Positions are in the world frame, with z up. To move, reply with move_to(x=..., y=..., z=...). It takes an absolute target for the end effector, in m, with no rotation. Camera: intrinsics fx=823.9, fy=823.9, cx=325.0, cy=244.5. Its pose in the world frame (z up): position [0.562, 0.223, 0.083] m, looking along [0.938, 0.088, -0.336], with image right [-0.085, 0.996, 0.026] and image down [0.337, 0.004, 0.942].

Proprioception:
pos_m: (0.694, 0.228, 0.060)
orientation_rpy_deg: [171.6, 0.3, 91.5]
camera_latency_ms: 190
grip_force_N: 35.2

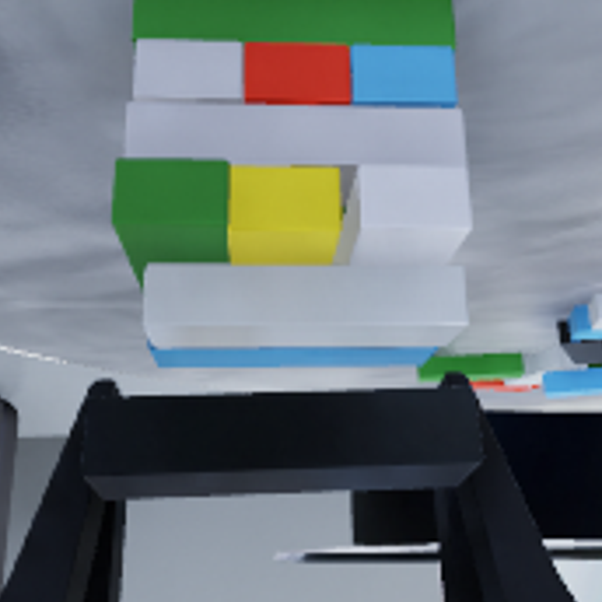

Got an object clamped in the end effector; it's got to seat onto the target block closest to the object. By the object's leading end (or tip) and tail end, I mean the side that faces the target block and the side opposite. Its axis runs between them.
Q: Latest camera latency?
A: 190 ms
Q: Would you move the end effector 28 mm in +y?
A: move_to(x=0.694, y=0.256, z=0.060)
